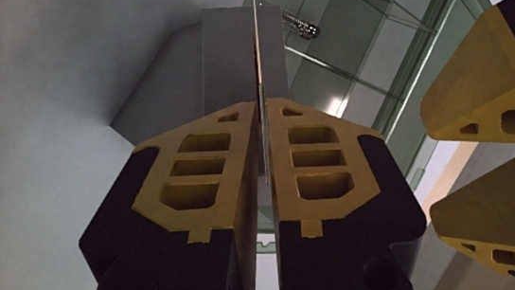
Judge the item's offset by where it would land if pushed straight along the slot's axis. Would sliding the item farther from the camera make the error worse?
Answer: No

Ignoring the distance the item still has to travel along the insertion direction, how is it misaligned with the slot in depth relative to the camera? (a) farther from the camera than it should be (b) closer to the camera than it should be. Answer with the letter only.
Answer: b

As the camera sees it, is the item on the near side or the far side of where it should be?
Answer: the near side

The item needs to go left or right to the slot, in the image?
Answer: Left

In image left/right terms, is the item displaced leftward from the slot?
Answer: No

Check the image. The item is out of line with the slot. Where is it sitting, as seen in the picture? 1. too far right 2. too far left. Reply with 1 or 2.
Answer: 1
